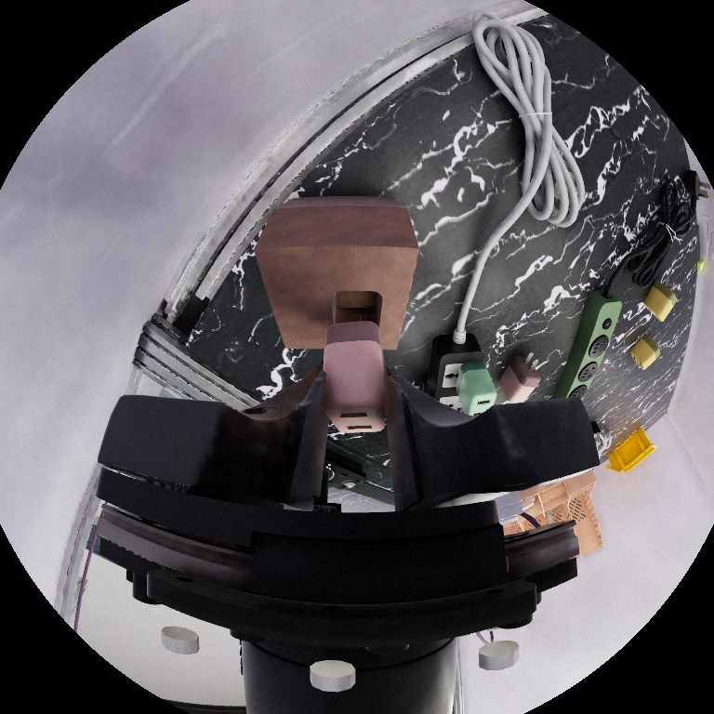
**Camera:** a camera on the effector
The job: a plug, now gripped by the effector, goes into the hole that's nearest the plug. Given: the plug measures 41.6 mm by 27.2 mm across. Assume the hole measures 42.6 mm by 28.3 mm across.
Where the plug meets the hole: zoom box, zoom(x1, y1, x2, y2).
zoom(220, 220, 440, 440)
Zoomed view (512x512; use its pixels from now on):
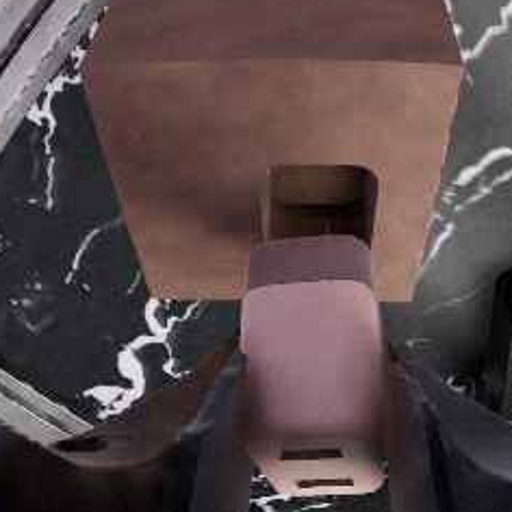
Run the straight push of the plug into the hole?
Not yet. Roll the plug 10° clockwise, as seen from its tail end. Then guide it straight in.
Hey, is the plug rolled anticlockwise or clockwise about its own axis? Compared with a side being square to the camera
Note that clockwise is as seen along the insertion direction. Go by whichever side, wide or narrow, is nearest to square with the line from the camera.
Anticlockwise
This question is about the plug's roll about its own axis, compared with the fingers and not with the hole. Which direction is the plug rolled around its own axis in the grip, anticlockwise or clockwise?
Anticlockwise
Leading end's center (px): (320, 235)
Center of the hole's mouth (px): (318, 224)
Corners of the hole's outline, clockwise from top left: (257, 164), (381, 165), (367, 275), (266, 273)
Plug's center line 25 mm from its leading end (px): (318, 319)
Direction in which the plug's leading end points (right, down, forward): [0.01, -0.84, 0.54]
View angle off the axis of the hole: 49°
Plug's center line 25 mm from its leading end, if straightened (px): (319, 319)
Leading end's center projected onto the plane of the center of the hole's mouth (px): (320, 225)
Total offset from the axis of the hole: 0.6 mm
